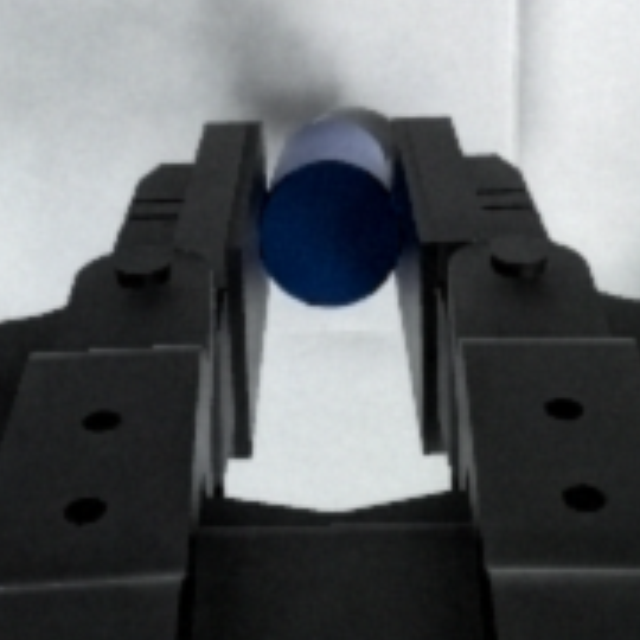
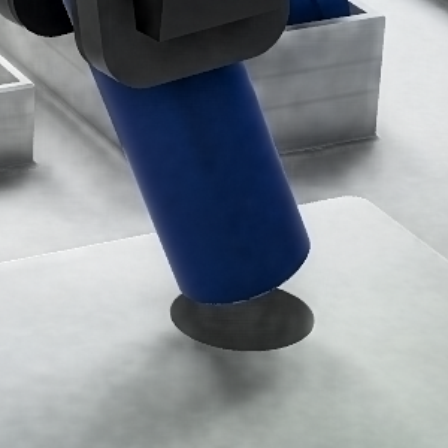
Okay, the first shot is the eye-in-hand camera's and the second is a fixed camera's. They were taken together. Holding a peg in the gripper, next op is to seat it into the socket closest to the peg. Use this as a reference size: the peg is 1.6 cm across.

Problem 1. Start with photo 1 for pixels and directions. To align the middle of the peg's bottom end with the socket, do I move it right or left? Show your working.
Leading end at (331, 174), socket at (354, 158)
Gap along the axis ≈ 8.1 mm
Pushed straight in, it lands at (337, 147)
Its miss has a component of 18.6 px left
Scale that way ≈ 6.61 px/mm
Offset = 18.6 / 6.61 = 2.8 mm
=> right
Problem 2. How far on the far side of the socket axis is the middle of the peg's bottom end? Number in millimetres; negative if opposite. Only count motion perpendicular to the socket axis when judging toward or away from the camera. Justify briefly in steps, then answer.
Photo 1: leading end at (331, 174), socket at (354, 158)
Photo 2: leading end at (244, 265), socket at (242, 314)
Let g be the gap along the axis, d the offset away from photo 1's camera, and s the offset to the right in photo 1
s ≈ -2.8 mm
In photo 1 it looks 2.9 mm out along the axis: 0.48 g + 0.88 d + 0.01 s = 2.9
In photo 2 it looks 5.7 mm out along the axis: 0.88 g + 0.16 d + 0.45 s = 5.7
Solving: g = 8.1 mm, d = -1.1 mm
=> -1.1
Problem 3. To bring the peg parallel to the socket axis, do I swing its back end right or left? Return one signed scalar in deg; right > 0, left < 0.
-2
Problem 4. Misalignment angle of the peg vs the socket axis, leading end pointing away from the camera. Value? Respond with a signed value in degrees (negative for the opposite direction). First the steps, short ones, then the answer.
If it were straight, the peg would be seen about 30° from end-on
It's seen about 8° from end-on
Its back end leans 30 - 8 = 22° closer to the camera, so its leading end points farther from the camera
=> +22
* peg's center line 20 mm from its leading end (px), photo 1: (331, 194)
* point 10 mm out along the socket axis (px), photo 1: (348, 191)
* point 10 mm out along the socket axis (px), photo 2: (247, 238)
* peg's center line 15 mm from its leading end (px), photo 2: (203, 157)
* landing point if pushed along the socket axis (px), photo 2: (240, 327)
